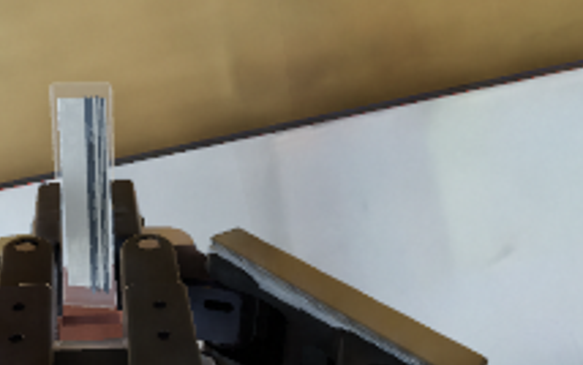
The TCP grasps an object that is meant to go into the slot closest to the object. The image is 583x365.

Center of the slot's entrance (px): [91, 319]
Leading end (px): [90, 304]
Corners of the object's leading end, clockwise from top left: [65, 299], [117, 303], [115, 309], [62, 305]
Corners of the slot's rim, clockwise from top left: [61, 315], [120, 313], [121, 323], [61, 325]
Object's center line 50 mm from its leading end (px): [83, 146]
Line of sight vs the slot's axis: 59°
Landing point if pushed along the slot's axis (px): [90, 316]
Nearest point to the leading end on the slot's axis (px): [90, 307]
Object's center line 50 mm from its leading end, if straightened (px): [84, 146]

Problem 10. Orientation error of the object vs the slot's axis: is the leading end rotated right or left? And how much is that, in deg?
0°

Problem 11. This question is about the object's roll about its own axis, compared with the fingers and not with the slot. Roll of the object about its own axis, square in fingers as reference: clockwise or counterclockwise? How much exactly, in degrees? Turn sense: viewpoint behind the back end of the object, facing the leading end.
Clockwise, 12°

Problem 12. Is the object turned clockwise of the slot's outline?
Yes.

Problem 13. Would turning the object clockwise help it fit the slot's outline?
No.

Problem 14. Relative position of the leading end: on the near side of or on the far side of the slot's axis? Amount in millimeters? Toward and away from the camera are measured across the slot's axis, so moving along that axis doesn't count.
Far side, 2 mm
